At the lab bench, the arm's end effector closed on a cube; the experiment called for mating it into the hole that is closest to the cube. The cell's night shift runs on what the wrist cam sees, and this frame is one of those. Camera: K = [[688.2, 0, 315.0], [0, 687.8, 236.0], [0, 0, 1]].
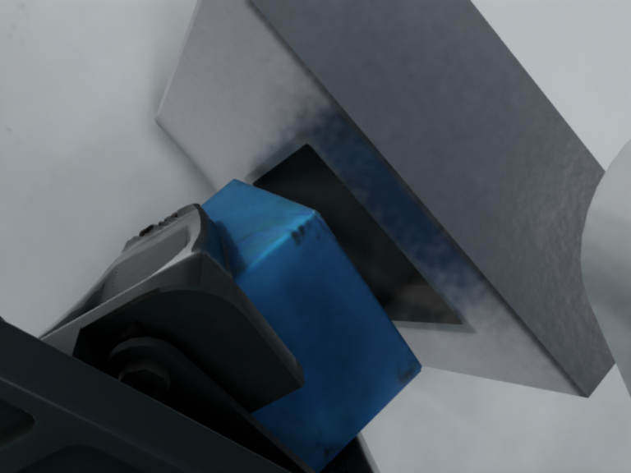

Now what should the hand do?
Tilt the cube's rear end 3° toward the bottom of the picture and 4° to the near side, pivoting on its leading end. Twist it 19° counterclockwise, as seen from its rear end. Move the cube 7.0 mm to the near side. Then slide it straight in.

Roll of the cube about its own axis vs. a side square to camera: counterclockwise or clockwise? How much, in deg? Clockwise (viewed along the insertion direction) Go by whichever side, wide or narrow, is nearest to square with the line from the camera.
Clockwise, 29°

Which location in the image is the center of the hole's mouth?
(345, 245)

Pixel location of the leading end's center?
(324, 267)

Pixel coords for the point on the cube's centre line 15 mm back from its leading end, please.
(279, 306)

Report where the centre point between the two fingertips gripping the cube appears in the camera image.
(241, 313)

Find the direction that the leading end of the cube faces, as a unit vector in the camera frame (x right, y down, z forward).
[0.74, -0.64, 0.22]

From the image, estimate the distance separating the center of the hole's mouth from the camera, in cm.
16.7 cm

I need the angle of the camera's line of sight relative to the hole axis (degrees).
72°

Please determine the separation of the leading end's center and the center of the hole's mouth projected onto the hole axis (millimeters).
5.5 mm

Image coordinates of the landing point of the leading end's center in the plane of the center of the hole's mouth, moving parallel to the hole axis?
(339, 252)
